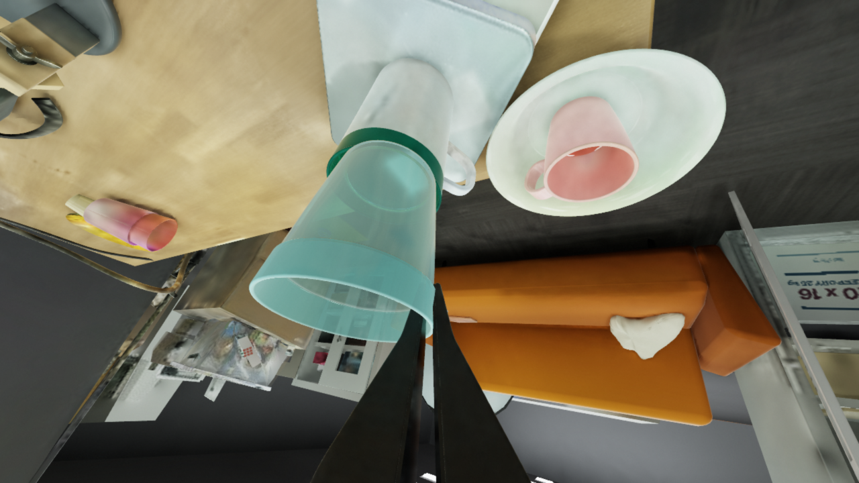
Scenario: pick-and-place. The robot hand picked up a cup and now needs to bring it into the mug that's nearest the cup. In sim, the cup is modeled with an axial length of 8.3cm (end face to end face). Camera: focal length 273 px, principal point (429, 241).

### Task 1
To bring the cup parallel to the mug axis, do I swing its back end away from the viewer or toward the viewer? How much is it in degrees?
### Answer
Away, 4°
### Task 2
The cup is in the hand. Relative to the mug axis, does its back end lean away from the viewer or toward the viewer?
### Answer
Toward
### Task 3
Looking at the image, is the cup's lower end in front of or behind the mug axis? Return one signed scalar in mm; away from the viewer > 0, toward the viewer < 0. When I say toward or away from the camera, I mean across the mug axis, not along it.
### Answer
-18
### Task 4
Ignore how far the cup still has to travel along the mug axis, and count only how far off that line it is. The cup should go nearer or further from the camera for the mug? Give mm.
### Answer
Further, 18 mm.
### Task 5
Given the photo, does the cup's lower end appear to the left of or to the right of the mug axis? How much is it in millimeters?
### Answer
Right, 1 mm
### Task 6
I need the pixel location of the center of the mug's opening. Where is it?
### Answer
(384, 192)
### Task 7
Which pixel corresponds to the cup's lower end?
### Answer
(389, 179)
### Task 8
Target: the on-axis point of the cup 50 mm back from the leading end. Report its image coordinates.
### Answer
(366, 251)
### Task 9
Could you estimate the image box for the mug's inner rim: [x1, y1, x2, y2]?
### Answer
[329, 148, 438, 223]
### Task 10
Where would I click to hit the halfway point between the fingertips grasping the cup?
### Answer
(430, 292)
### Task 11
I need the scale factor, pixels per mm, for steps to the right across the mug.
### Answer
1.6
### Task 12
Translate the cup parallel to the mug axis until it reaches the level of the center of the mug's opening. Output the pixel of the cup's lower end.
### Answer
(390, 175)
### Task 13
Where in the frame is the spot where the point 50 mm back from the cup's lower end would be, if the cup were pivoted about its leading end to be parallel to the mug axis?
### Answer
(365, 254)
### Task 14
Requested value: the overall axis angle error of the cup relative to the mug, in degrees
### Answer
4°
